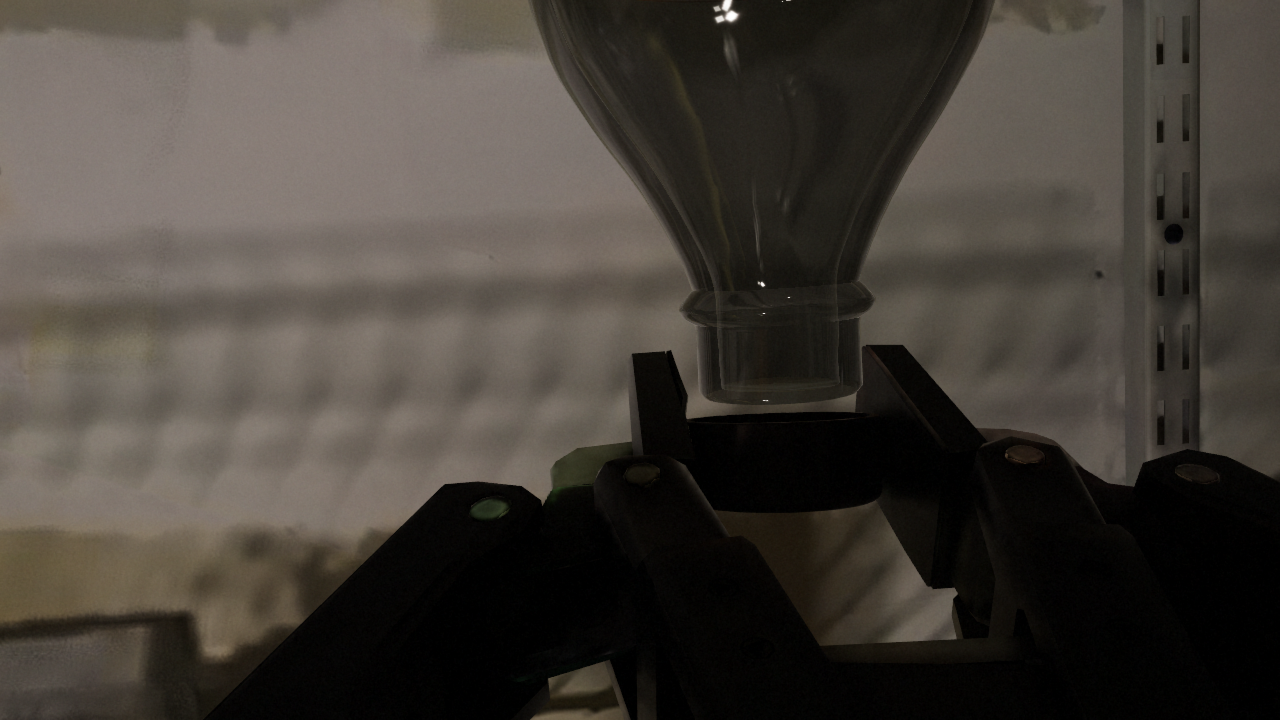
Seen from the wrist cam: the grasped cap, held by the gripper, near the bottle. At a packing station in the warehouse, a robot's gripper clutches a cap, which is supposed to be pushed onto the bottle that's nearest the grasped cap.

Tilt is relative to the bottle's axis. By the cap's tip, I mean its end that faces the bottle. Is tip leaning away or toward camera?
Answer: away
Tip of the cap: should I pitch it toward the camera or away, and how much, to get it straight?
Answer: Toward, 6°
